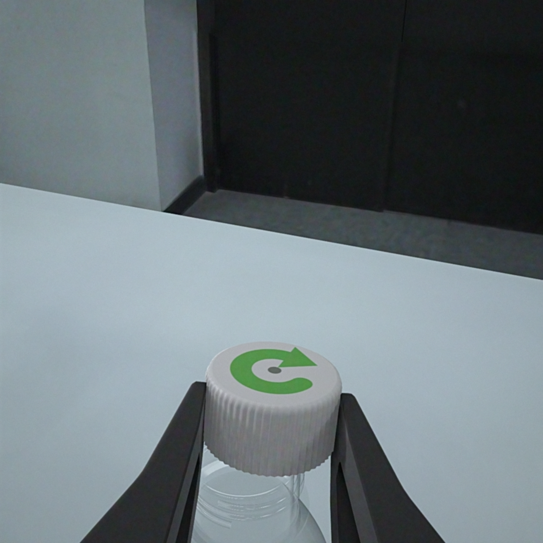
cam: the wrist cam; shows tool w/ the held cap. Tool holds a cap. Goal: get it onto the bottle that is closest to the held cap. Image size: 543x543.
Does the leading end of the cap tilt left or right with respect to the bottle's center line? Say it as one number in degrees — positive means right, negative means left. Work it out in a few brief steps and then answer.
Leading end at (268, 433)
10 mm back along its center line: (272, 396)
If it were straight, that would be at (269, 400)
The difference has a component of 3.2 px right
At about 4.36 px/mm, that's 3.2 / 4.36 = 0.7 mm
Its top leans asin(0.7 / 10) = 4° that way, so its leading end points left
Final answer: -4
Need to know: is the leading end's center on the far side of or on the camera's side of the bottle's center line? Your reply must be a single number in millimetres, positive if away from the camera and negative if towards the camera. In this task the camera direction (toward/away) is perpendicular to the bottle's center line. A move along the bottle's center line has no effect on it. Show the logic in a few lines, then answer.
Leading end at (268, 433), bottle at (243, 453)
Gap along the axis ≈ 4.9 mm
Pushed straight on, it lands at (268, 448)
Its miss has a component of 4.9 px away from the camera
Scale that way ≈ 3.11 px/mm
Offset = 4.9 / 3.11 = 1.6 mm
Final answer: 1.6
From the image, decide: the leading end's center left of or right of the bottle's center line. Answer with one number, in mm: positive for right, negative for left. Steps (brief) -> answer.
Leading end at (268, 433), bottle at (243, 453)
Gap along the axis ≈ 4.9 mm
Pushed straight on, it lands at (268, 448)
Its miss has a component of 24.5 px right
Scale that way ≈ 4.19 px/mm
Offset = 24.5 / 4.19 = 5.8 mm
Final answer: 5.8
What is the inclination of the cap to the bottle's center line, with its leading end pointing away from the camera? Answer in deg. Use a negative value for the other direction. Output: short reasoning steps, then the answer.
Leading end at (268, 433)
10 mm back along its center line: (272, 396)
If it were straight, that would be at (269, 400)
The difference has a component of 4.6 px away from the camera
At about 2.93 px/mm, that's 4.6 / 2.93 = 1.6 mm
Its top leans asin(1.6 / 10) = 9° that way, so its leading end points towards the camera
Final answer: -9
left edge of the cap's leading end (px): (201, 429)
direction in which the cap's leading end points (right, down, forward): [-0.08, 0.93, 0.35]
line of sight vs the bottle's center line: 44°
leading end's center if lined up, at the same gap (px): (243, 438)
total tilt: 10°
